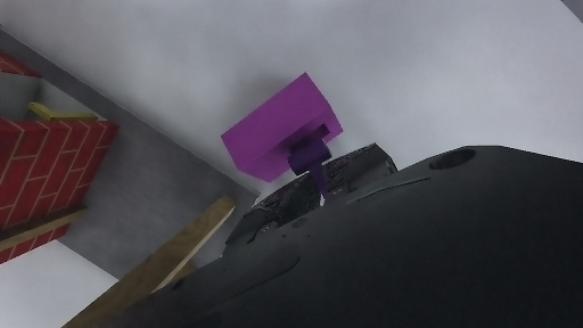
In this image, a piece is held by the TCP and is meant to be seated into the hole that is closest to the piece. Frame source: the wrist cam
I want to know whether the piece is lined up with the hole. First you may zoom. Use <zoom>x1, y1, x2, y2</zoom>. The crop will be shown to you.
<zoom>240, 70, 370, 200</zoom>
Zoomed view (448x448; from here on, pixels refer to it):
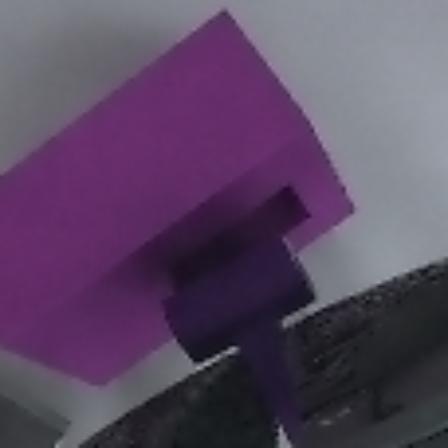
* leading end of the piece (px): (222, 267)
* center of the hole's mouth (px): (236, 246)
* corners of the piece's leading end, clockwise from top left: (158, 301), (279, 232), (284, 234), (169, 300)
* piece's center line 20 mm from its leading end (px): (277, 367)
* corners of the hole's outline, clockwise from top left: (155, 278), (290, 183), (311, 215), (187, 302)
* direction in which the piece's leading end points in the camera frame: [-0.48, -0.87, 0.06]
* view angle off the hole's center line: 67°
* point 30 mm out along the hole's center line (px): (324, 379)
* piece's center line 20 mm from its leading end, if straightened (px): (282, 359)
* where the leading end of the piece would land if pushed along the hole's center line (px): (208, 246)
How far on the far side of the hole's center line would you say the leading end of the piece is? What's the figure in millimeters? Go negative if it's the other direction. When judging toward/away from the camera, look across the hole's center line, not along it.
-6.7
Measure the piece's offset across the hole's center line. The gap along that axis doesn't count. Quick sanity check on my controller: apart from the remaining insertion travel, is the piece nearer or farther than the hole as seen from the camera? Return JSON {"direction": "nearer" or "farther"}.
{"direction": "nearer"}
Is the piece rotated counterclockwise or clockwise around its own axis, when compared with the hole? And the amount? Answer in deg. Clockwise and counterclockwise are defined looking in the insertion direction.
counterclockwise, 2°
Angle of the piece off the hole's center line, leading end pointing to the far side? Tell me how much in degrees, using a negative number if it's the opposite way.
-18
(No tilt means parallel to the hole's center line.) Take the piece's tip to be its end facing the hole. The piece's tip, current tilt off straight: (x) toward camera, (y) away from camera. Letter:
x
